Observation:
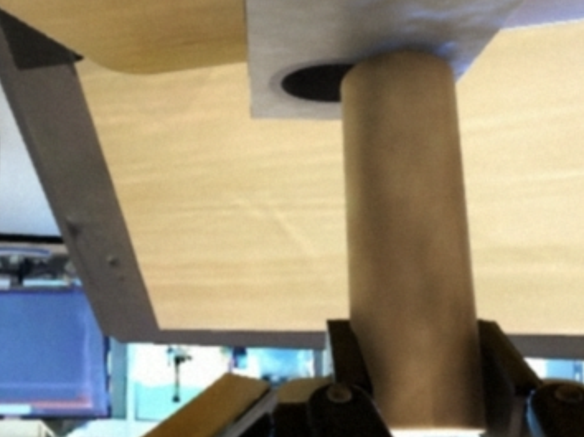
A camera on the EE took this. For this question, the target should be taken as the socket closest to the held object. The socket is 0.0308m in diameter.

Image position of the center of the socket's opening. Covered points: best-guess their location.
x=336, y=84

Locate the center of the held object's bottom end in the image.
x=396, y=82

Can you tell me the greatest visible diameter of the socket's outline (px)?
111

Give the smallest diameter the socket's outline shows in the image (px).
38

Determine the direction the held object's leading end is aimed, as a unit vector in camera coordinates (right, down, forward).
[-0.01, -0.96, 0.28]

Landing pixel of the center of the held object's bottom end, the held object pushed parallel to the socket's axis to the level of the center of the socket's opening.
x=396, y=70

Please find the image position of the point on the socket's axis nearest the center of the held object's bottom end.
x=336, y=96

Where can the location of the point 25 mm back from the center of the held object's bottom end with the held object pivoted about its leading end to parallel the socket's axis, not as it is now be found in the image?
x=397, y=177

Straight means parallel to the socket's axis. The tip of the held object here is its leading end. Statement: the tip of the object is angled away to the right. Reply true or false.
false

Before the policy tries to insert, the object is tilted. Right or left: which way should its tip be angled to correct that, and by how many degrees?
Right, 2 degrees

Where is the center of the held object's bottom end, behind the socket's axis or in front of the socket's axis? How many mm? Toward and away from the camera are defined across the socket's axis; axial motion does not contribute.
8.8 mm in front

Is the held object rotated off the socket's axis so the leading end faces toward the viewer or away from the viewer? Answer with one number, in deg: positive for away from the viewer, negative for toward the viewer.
13
